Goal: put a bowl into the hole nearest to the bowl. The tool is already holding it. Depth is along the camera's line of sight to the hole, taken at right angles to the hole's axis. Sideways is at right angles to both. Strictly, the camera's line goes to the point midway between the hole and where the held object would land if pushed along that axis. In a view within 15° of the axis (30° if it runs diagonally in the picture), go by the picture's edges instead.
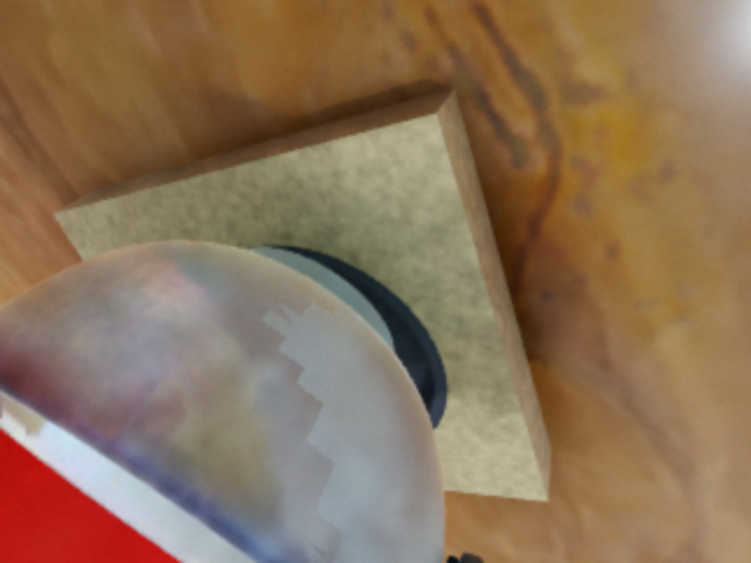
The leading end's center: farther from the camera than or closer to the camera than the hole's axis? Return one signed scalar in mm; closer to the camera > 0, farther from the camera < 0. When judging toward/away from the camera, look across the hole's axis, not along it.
27
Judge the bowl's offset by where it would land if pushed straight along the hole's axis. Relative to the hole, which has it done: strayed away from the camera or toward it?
toward
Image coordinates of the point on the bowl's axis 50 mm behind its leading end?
x=201, y=476
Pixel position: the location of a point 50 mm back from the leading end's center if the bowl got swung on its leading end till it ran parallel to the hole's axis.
x=212, y=461
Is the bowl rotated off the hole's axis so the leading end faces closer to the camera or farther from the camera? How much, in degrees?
Closer, 14°
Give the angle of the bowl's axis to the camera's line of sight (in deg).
62°
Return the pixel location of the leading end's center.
x=308, y=317
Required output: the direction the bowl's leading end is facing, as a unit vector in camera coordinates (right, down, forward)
[0.47, -0.65, 0.60]
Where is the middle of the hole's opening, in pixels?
x=313, y=362
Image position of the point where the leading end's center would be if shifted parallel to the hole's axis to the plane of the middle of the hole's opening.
x=320, y=299
